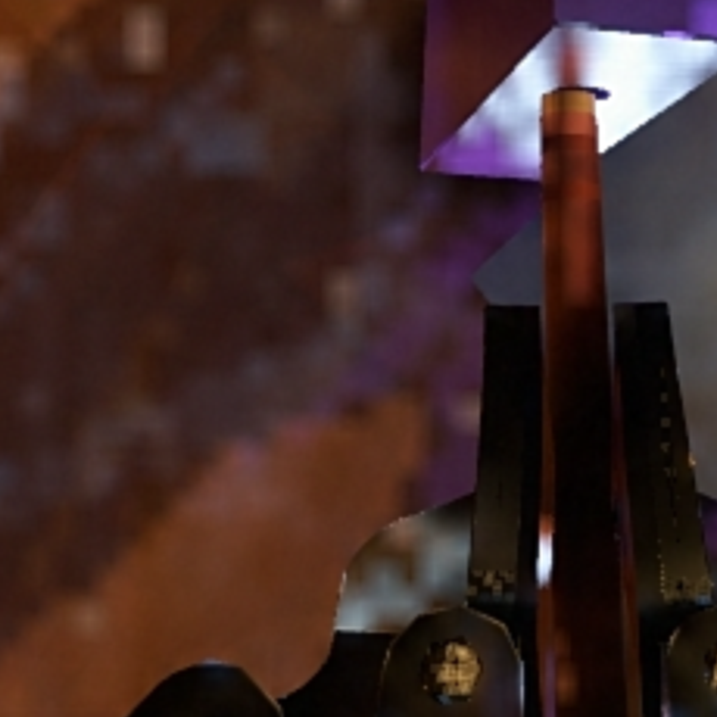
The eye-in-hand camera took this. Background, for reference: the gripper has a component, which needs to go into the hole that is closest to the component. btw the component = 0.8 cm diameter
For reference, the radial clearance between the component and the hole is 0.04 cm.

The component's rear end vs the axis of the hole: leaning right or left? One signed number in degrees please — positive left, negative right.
-1

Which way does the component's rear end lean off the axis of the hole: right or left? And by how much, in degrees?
Right, 1 deg

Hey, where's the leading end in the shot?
(567, 95)

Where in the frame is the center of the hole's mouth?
(579, 94)

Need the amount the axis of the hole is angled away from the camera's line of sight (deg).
75 deg

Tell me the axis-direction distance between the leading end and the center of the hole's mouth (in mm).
0 mm

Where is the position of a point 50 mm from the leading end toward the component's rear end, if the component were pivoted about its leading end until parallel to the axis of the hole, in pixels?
(576, 535)

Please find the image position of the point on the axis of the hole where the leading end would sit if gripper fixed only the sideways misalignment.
(579, 96)

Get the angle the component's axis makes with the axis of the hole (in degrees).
1 deg
